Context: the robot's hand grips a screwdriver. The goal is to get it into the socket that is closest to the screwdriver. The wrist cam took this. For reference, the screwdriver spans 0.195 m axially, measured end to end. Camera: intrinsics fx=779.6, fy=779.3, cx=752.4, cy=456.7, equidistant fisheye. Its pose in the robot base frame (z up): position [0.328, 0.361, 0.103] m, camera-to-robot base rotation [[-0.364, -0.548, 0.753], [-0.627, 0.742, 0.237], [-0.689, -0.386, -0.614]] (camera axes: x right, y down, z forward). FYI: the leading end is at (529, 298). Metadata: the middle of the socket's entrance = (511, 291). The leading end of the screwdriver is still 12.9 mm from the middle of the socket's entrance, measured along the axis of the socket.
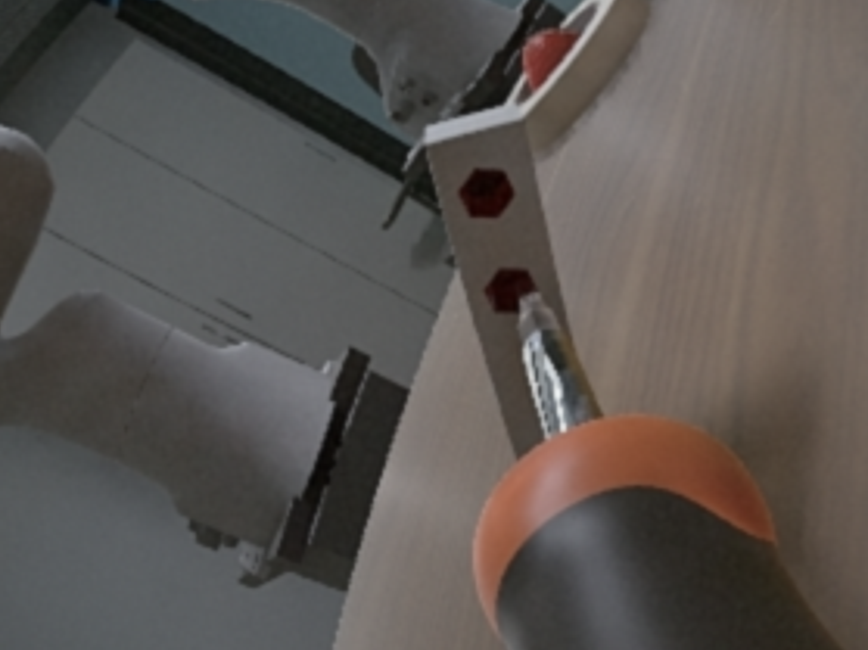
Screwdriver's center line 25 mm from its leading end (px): (548, 352)
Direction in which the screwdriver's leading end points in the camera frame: [-0.37, -0.53, 0.76]
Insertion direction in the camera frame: [-0.36, -0.55, 0.75]
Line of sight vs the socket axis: 22.4°
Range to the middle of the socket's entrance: 16.4 cm
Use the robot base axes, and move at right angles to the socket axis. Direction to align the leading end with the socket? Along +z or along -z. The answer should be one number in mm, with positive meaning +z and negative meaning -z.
-0.1
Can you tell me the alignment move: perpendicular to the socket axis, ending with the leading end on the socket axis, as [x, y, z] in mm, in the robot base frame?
[0.0, 4.2, -0.1]
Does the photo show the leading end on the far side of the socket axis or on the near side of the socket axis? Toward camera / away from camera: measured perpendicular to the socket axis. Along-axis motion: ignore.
Near side
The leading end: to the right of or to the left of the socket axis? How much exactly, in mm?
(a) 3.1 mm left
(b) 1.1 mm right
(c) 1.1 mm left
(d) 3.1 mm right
d
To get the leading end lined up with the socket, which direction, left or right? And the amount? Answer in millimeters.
3.1 mm left
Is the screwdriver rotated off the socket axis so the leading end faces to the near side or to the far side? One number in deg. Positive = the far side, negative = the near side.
1.3
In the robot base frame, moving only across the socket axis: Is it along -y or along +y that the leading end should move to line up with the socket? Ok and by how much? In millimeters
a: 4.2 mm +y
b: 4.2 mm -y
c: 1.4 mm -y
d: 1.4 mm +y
a
